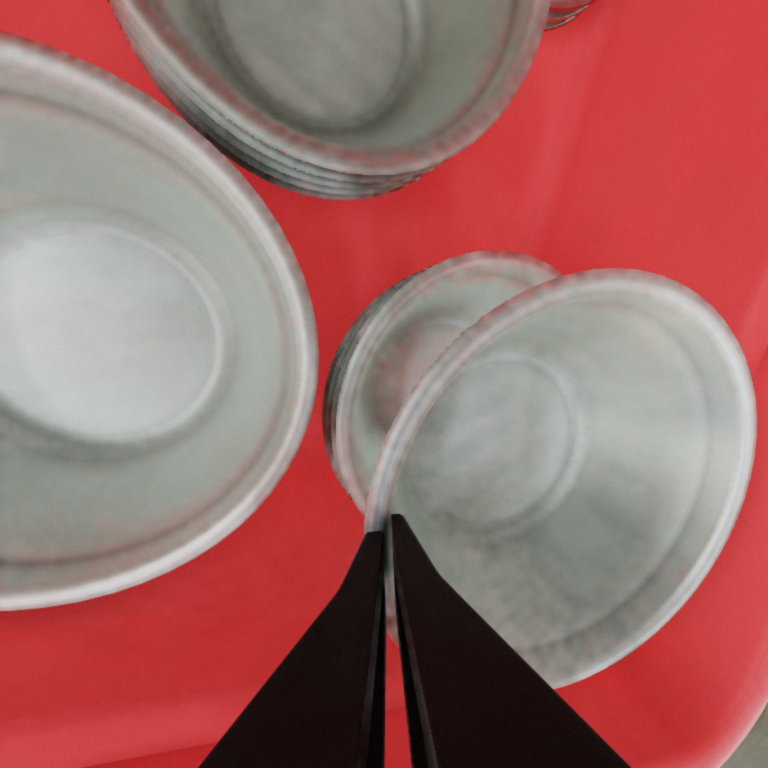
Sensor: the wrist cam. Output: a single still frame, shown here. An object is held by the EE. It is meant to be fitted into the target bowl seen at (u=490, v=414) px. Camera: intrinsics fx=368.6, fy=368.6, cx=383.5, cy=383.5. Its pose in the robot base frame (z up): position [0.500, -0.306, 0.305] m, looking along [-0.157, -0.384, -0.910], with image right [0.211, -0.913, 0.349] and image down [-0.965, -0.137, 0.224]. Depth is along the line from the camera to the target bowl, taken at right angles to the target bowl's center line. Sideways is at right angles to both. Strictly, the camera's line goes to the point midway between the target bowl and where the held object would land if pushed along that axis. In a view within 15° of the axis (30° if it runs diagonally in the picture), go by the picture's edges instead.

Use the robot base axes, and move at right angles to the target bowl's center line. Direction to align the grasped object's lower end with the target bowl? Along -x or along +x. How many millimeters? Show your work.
Move toward the bottom of the picture ≈ -11.0 mm, along [-0.95, 0.30, 0.00]
Move to the far side ≈ -5.5 mm, along [-0.30, -0.95, 0.00]
x: -11.0 × -0.95 + -5.5 × -0.3 = 12.1 mm
So: +x, 12.1 mm
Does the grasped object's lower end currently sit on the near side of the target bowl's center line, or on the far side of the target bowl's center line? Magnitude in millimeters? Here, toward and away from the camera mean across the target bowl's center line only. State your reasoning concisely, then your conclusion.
Leading end at (495, 444), target bowl at (490, 414)
Gap along the axis ≈ 6.0 mm
Pushed straight in, it lands at (487, 439)
Its miss has a component of 9.1 px to the far side
Scale that way ≈ 1.66 px/mm
Offset = 9.1 / 1.66 = 5.5 mm
So: Far side, 5.5 mm
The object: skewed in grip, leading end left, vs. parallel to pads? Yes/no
Yes
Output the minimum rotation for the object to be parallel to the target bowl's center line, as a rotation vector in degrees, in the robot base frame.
[5, 1, 0]
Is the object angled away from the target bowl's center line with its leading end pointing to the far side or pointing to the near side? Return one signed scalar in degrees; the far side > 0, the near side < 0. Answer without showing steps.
5
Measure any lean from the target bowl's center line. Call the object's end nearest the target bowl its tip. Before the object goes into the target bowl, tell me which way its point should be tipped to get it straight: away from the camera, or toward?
Toward
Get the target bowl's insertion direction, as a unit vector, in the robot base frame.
[0.00, 0.00, -1.00]
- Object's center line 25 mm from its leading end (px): (529, 467)
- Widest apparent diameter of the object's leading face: 191 px
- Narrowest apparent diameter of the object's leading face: 157 px
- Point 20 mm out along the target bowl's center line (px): (519, 429)
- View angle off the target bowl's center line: 41 degrees
